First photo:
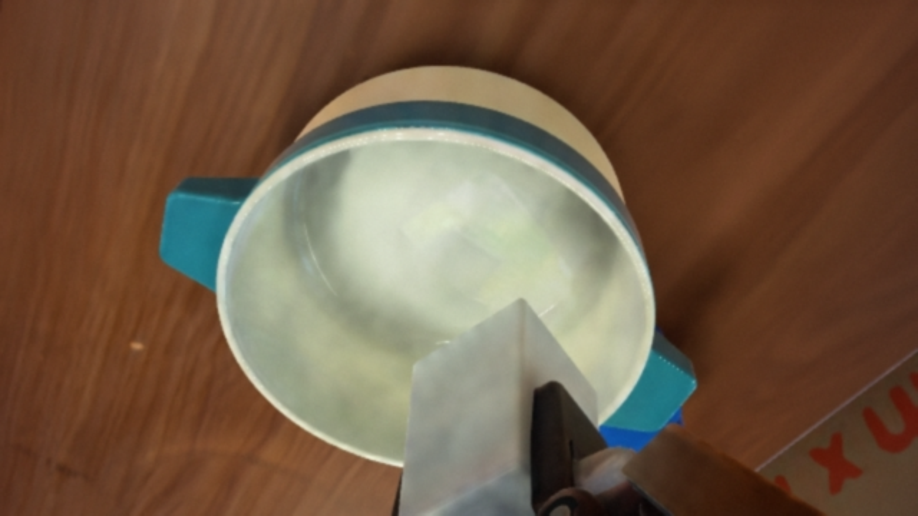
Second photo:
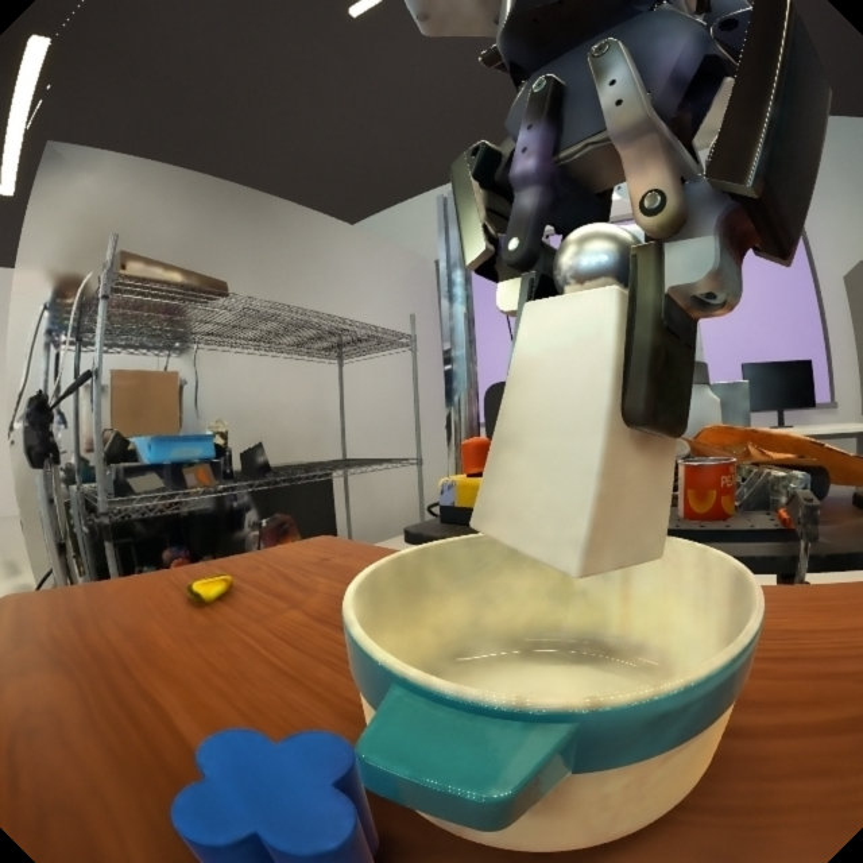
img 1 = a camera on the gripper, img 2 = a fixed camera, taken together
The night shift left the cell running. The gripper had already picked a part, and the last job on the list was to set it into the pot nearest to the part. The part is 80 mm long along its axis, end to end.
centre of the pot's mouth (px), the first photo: (430, 333)
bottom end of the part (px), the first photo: (505, 378)
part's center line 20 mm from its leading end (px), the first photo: (504, 425)
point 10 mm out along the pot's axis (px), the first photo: (425, 357)
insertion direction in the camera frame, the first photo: [0.09, -0.57, 0.82]
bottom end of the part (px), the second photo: (567, 545)
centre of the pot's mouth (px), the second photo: (553, 576)
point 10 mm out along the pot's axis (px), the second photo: (554, 544)
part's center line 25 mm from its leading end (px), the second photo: (587, 442)
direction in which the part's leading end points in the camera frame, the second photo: [-0.15, 0.99, 0.03]
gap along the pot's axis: 15.9 mm
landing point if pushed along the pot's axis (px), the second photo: (565, 605)
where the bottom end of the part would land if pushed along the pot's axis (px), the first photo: (507, 338)

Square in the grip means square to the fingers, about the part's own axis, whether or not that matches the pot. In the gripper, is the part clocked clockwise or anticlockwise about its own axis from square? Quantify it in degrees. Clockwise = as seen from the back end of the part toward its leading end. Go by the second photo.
1.1 degrees clockwise

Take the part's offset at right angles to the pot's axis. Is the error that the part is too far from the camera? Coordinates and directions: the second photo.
No

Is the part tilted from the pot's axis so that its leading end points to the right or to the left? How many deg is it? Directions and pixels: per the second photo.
11.3 degrees left

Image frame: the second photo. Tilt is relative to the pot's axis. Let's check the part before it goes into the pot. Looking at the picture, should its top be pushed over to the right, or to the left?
Left
